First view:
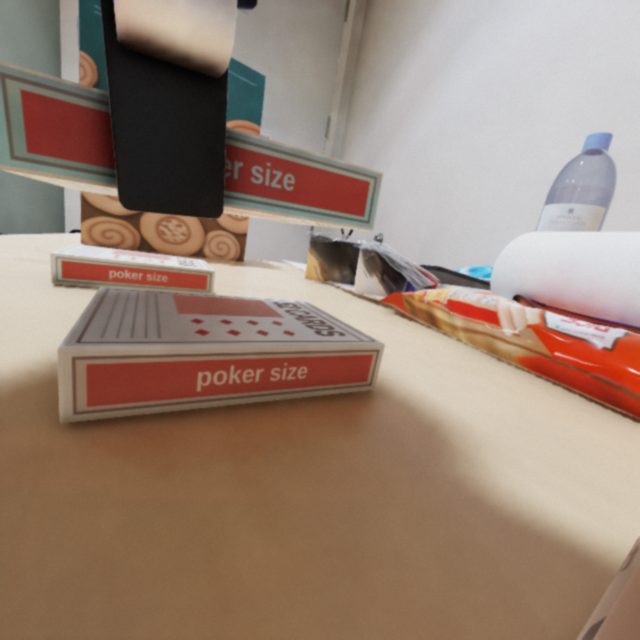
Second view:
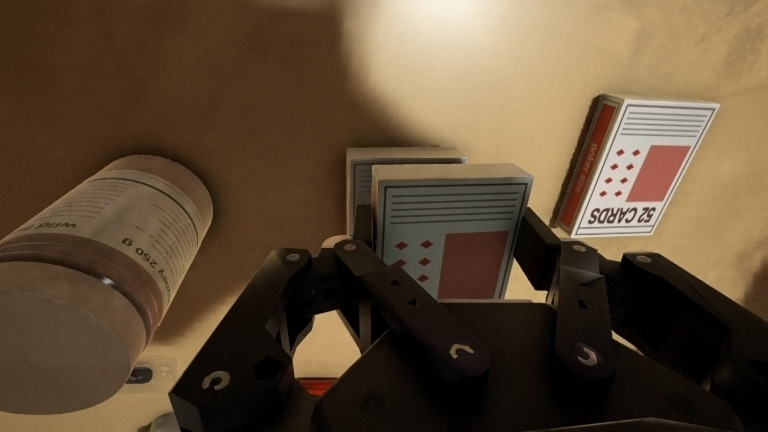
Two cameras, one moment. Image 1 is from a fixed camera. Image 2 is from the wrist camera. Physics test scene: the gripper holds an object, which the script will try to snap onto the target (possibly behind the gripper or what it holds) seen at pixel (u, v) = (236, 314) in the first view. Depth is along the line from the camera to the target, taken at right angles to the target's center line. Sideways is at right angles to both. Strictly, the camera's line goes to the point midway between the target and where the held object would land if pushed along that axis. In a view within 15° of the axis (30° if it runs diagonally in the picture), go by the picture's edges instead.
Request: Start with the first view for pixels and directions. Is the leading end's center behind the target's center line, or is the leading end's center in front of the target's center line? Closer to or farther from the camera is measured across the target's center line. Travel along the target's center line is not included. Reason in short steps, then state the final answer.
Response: The first view: leading end at [214, 209], target at [236, 314]
The second view: leading end at [434, 250], target at [403, 230]
Let g be the gap along the axis, d the offset away from the first view's camera, and s the offset to the right in the first view
s ≈ -11.0 mm
In the first view it looks 35.3 mm out along the axis: 0.97 g + 0.25 d + 0.01 s = 35.3
In the second view it looks 10.5 mm across the axis (right is positive): 0.82 d - 0.58 s = 10.5
Solving: g = 35.2 mm, d = 5.0 mm
=> Behind
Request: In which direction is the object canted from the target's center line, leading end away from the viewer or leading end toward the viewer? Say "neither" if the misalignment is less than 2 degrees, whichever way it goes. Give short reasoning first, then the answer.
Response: Leading end at [214, 209]
10 mm back along its center line: [215, 178]
If it were straight, that would be at [216, 178]
The difference has a component of 0.1 px toward the viewer
At about 0.47 px/mm, that's 0.1 / 0.47 = 0.2 mm
Its tail end leans asin(0.2 / 10) = 1° that way, so its leading end points away from the viewer
=> neither
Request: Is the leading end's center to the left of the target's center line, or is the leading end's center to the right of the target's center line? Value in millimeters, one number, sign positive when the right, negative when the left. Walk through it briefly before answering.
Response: Leading end at [214, 209], target at [236, 314]
Gap along the axis ≈ 35.3 mm
Pushed straight on, it lands at [206, 307]
Its miss has a component of 31.0 px to the left
Scale that way ≈ 2.83 px/mm
Offset = 31.0 / 2.83 = 11.0 mm
=> -11.0
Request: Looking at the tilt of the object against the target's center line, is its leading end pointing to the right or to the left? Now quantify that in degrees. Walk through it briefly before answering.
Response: Leading end at [214, 209]
10 mm back along its center line: [215, 178]
If it were straight, that would be at [216, 178]
The difference has a component of 1.3 px to the left
At about 3.18 px/mm, that's 1.3 / 3.18 = 0.4 mm
Its tail end leans asin(0.4 / 10) = 2° that way, so its leading end points to the right
=> Right, 2 degrees
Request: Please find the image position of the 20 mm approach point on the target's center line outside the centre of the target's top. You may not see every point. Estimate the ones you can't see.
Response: [242, 259]
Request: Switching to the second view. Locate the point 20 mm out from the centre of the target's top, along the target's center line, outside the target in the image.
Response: [411, 249]
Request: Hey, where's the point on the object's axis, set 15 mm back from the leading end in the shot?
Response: [443, 267]
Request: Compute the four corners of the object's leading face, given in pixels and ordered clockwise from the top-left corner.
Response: [371, 164], [514, 162], [481, 313], [368, 323]
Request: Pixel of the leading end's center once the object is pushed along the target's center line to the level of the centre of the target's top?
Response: [417, 215]
